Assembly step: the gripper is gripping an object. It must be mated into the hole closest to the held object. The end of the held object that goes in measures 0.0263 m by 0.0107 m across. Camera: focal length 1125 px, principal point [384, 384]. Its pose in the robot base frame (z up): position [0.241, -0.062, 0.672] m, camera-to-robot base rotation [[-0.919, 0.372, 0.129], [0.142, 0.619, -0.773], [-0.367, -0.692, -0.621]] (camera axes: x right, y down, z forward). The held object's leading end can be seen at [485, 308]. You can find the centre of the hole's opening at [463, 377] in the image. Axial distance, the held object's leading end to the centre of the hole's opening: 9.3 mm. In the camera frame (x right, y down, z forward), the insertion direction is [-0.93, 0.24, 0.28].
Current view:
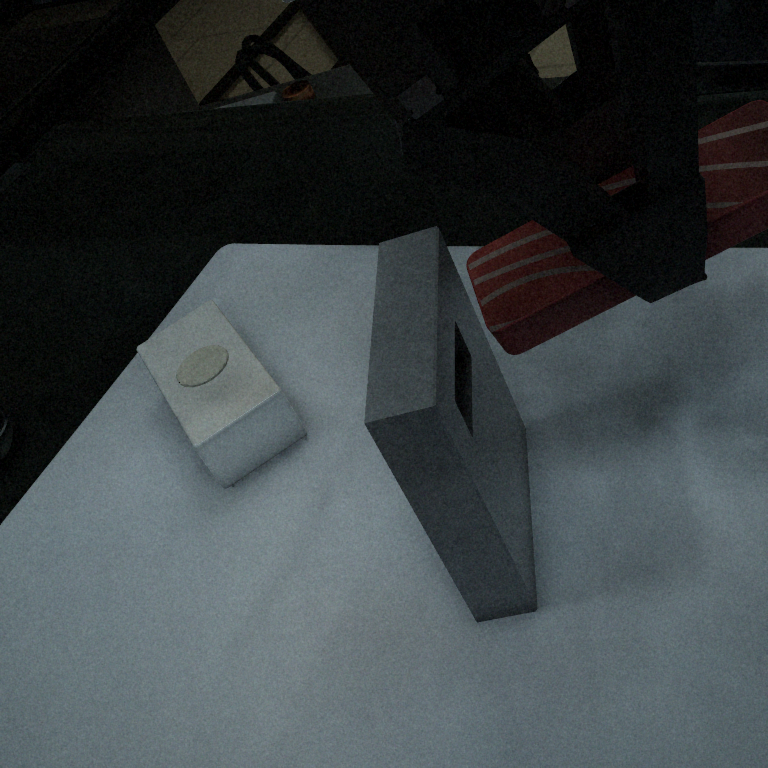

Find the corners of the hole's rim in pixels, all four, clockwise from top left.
[454, 319], [471, 356], [472, 438], [454, 400]

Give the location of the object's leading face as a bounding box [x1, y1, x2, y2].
[462, 258, 508, 359]

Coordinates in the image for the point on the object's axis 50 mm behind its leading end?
[685, 203]

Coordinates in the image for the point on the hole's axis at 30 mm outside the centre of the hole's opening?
[588, 345]

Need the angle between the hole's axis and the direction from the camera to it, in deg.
78°

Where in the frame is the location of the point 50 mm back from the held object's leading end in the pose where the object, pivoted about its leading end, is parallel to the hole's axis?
[703, 249]

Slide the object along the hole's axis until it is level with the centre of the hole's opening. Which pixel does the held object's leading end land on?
[446, 318]

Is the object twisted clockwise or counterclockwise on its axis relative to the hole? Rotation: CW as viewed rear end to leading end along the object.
counterclockwise

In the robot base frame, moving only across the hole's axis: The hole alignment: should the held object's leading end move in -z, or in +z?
-z

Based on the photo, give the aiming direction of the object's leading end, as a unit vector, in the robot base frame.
[0.99, -0.05, -0.16]

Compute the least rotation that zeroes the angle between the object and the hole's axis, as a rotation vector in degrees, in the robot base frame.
[-2, -9, -8]

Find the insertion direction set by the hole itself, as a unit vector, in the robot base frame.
[0.98, -0.20, 0.00]

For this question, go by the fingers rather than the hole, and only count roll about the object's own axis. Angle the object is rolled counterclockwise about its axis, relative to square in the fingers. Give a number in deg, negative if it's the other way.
11

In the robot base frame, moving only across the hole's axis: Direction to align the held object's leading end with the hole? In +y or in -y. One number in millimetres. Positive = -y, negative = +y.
-8
